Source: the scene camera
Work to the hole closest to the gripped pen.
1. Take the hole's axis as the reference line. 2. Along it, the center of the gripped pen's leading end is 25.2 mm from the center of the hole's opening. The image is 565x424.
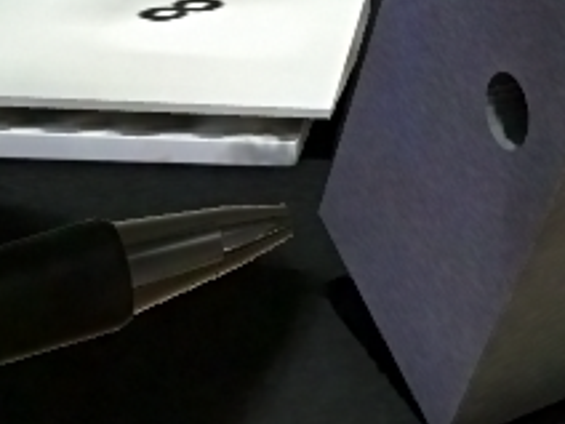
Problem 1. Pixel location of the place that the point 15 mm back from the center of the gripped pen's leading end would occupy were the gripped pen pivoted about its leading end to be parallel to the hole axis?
[139, 255]
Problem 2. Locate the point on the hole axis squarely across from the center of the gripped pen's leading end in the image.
[302, 151]
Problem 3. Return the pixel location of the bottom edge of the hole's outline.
[514, 150]
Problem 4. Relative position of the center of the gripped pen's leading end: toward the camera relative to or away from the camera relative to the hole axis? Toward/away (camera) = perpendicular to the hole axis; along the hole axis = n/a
away
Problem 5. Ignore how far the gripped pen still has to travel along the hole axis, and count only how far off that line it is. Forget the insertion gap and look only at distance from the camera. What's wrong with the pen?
Too far from the camera.
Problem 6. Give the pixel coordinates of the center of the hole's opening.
[506, 111]
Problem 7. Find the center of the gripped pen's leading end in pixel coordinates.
[287, 220]
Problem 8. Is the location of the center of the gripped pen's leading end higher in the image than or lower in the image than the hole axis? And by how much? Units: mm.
lower, 7 mm
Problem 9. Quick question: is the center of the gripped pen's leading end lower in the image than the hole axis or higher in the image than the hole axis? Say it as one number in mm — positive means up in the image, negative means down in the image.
-7
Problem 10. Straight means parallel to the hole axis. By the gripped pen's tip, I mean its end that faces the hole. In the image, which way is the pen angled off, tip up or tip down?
Tip up
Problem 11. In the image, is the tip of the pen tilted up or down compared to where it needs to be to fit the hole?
up
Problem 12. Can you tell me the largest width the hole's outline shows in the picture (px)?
80 px
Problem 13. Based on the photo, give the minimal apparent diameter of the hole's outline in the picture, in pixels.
42 px
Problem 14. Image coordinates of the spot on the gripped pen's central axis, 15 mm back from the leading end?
[139, 263]
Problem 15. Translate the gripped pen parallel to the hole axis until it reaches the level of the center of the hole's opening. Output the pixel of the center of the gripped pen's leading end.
[487, 173]
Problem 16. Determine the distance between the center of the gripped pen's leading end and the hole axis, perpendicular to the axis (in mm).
10 mm
